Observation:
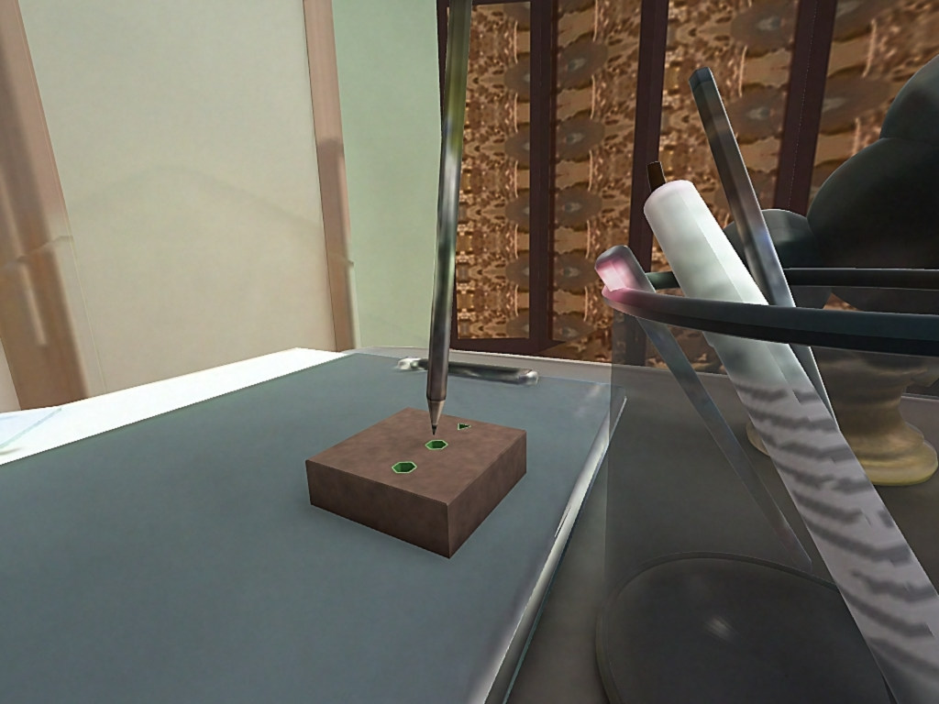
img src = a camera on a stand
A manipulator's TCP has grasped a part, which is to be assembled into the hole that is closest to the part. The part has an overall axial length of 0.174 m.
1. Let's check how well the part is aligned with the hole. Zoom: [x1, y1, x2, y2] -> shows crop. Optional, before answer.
[350, 360, 470, 480]
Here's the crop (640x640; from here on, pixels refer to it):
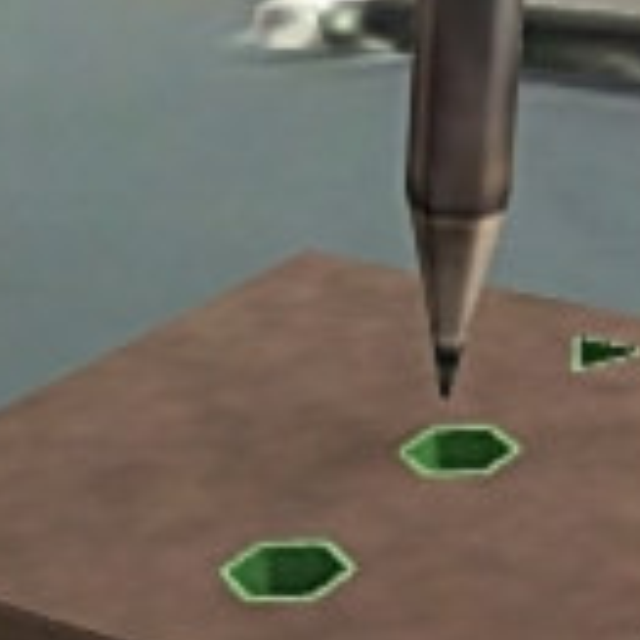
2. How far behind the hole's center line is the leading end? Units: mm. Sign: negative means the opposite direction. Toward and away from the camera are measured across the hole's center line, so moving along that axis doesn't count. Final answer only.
-2.4
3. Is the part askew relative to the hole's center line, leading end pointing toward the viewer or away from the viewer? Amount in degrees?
Toward, 5°
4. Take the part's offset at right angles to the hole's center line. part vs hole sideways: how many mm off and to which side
0.8 mm, left
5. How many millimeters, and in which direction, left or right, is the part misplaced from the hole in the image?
0.8 mm, left
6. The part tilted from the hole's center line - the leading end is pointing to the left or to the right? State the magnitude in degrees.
Left, 6°
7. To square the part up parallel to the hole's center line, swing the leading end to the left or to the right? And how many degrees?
Right, 6°
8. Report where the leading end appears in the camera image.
(444, 397)
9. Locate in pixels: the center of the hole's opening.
(459, 450)
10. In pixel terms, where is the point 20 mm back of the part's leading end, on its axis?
(462, 118)
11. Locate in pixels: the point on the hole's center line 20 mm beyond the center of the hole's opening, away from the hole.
(446, 185)
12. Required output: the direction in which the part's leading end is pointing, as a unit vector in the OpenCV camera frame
[-0.07, 0.99, 0.14]
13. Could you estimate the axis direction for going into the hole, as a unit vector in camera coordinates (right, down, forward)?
[0.03, 0.97, 0.23]
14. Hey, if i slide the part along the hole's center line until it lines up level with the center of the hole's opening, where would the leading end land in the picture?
(448, 465)
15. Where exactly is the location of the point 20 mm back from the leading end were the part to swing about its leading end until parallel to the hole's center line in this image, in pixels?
(431, 125)
